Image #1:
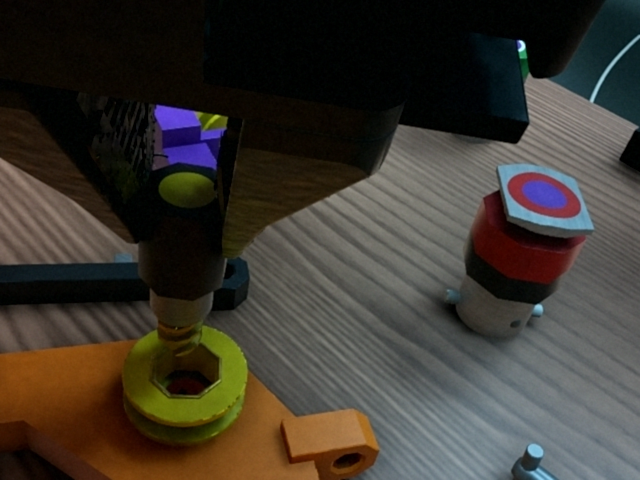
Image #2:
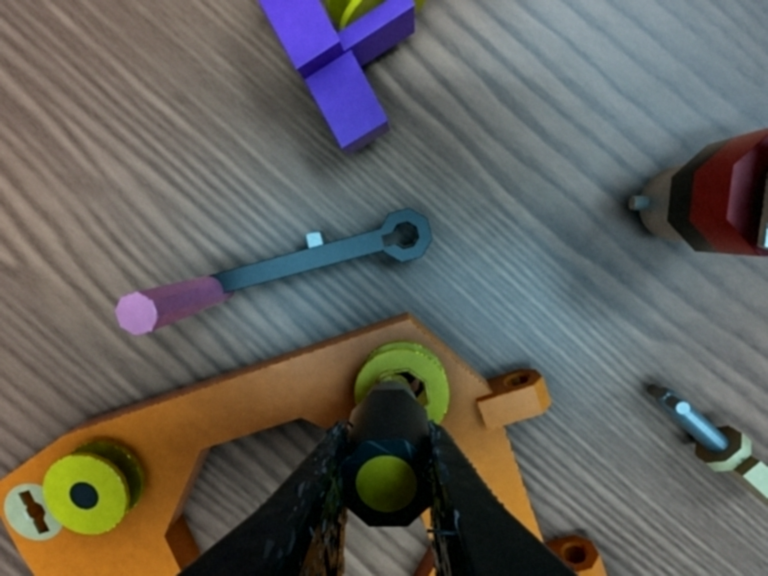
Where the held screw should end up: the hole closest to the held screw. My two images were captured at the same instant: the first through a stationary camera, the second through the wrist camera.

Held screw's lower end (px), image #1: [179, 341]
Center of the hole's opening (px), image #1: [186, 368]
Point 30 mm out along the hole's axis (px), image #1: [189, 292]
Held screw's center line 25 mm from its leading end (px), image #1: [182, 277]
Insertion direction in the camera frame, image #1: [-0.16, 0.75, 0.64]
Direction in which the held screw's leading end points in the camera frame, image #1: [-0.17, 0.74, 0.65]
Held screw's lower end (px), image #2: [391, 384]
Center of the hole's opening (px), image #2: [401, 395]
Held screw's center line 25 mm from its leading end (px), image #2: [390, 419]
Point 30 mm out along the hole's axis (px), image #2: [400, 440]
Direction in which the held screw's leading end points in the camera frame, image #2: [0.04, -0.15, 0.99]
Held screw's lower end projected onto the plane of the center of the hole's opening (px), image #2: [392, 380]
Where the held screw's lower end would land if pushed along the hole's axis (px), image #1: [178, 350]

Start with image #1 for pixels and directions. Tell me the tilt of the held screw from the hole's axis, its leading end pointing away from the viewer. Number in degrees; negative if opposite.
0.4

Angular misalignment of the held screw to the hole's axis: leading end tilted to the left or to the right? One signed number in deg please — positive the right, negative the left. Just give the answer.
-0.8

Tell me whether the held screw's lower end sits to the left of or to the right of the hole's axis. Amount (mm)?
2.2 mm left

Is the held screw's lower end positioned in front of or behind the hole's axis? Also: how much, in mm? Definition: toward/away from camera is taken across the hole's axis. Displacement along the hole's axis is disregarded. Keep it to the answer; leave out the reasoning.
6.2 mm behind

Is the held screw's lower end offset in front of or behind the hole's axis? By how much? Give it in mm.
6.2 mm behind
